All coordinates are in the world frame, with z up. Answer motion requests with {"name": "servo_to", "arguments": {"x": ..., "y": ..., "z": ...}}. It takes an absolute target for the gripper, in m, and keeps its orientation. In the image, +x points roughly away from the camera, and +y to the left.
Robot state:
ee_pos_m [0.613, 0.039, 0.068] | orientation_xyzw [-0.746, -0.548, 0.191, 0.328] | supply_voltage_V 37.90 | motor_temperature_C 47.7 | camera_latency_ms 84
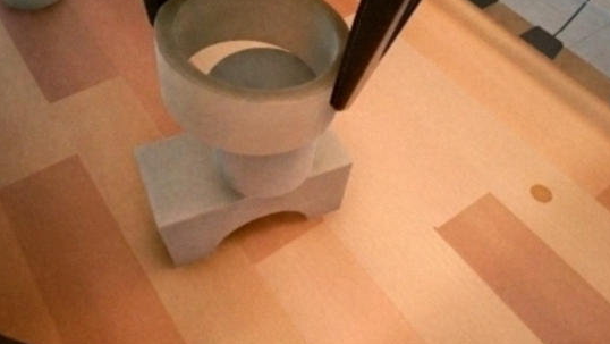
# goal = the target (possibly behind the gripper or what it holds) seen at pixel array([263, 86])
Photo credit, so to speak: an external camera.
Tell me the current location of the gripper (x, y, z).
[0.613, 0.039, 0.068]
